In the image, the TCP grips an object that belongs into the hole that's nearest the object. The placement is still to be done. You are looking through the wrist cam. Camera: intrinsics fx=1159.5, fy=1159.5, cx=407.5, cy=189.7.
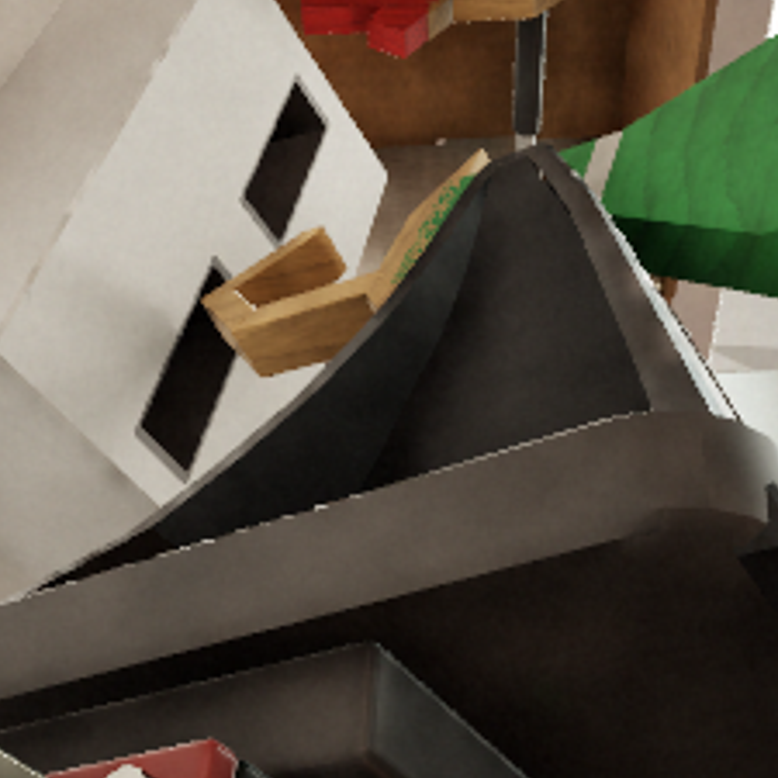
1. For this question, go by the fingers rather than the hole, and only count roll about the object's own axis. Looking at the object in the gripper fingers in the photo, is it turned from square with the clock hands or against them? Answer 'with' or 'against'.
with
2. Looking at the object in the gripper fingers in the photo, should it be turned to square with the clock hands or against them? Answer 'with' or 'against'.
against
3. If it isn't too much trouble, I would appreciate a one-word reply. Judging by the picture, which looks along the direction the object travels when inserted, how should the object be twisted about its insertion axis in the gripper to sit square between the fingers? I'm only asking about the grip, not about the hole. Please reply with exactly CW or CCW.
CCW
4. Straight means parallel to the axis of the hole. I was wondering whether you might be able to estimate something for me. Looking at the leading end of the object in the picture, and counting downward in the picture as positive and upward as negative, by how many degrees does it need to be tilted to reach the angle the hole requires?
-6°
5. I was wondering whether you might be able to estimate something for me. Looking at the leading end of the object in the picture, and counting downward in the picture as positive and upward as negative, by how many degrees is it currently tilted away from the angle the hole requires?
+6°
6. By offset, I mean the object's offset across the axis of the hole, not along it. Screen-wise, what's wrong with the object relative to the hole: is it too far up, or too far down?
It's too far up on the screen.
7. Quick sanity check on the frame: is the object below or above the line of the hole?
Above
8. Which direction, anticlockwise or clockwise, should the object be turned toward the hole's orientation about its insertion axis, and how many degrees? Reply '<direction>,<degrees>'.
anticlockwise,15
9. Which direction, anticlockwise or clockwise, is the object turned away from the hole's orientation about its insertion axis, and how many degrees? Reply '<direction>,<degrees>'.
clockwise,15
